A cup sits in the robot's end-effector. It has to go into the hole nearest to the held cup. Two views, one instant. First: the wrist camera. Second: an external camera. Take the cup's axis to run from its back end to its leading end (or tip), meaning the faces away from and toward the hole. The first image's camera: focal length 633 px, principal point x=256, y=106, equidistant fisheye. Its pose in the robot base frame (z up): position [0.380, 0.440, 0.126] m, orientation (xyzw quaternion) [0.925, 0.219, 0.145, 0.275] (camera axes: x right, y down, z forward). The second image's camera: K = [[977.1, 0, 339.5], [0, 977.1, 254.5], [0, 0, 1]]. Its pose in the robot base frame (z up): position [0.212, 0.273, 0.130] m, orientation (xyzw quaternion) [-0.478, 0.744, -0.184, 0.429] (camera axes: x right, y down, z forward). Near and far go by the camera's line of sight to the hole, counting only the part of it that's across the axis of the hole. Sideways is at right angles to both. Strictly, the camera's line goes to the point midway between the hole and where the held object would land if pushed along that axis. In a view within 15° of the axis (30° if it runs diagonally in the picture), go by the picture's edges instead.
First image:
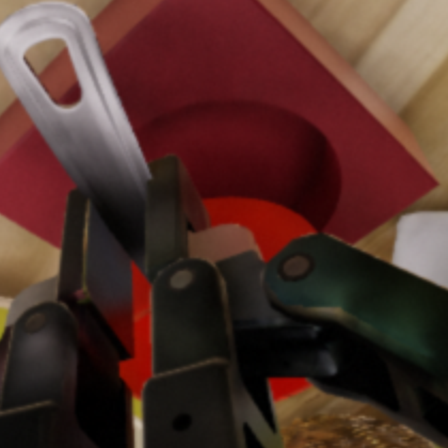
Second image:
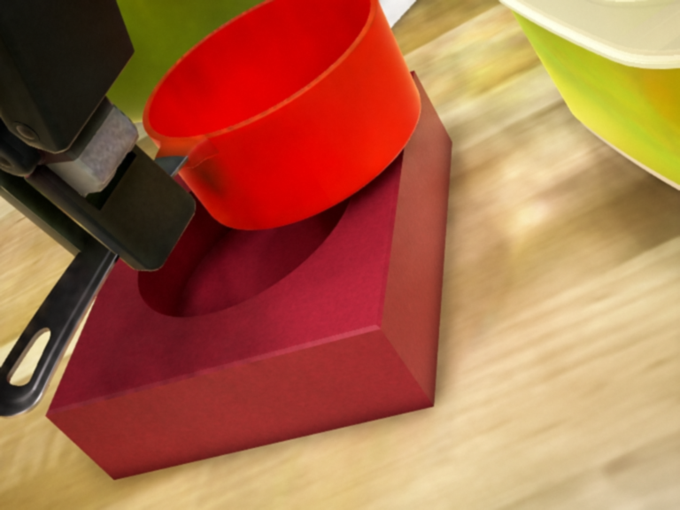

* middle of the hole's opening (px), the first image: x=222, y=200
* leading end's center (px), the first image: x=217, y=270
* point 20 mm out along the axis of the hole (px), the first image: x=230, y=250
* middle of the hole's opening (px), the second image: x=243, y=220
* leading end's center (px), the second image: x=312, y=150
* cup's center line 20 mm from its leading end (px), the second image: x=280, y=96
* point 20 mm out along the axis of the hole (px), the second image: x=206, y=170
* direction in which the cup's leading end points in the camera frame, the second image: [0.44, 0.71, 0.55]
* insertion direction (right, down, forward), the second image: [0.46, 0.68, 0.57]
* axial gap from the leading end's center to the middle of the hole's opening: 3 mm
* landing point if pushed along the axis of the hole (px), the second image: x=316, y=157
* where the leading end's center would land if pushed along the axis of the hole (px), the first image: x=216, y=264
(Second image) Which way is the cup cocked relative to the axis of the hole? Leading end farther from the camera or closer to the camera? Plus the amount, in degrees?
1° closer
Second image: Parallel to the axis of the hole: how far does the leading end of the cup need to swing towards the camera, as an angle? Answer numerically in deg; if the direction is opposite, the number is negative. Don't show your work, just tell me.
-1
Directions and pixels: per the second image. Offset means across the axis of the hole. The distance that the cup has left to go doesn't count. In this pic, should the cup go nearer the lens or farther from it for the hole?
Nearer
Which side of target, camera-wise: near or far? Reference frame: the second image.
Far.
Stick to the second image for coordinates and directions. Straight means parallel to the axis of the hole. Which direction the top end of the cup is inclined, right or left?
It is inclined to the right.
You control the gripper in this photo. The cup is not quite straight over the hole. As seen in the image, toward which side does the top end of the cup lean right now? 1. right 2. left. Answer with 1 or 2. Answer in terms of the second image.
1
